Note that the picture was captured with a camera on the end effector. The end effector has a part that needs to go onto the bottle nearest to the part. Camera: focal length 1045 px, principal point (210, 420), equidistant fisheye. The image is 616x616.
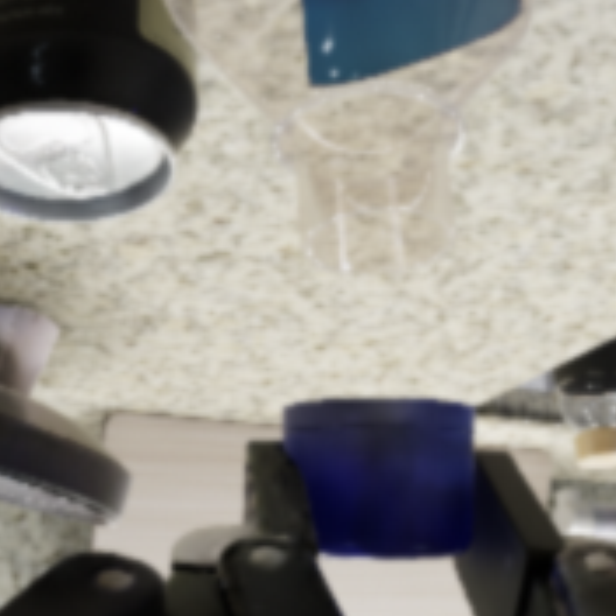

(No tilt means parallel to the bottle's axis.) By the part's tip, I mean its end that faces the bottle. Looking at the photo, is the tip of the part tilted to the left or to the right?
To the right.

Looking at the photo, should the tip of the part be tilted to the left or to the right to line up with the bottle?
To the left.

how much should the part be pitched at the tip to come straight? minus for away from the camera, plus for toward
-10°

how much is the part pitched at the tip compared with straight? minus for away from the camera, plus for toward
+10°

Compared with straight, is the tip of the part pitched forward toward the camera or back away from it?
The tip is pitched forward toward the camera.

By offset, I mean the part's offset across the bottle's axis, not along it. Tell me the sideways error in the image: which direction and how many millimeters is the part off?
Left, 2.1 mm

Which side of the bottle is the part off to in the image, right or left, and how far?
Left, 2.1 mm

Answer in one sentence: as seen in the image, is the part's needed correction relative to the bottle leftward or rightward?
Its needed correction is rightward.

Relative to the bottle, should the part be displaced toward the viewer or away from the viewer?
Toward the viewer

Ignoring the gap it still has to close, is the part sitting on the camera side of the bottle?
No
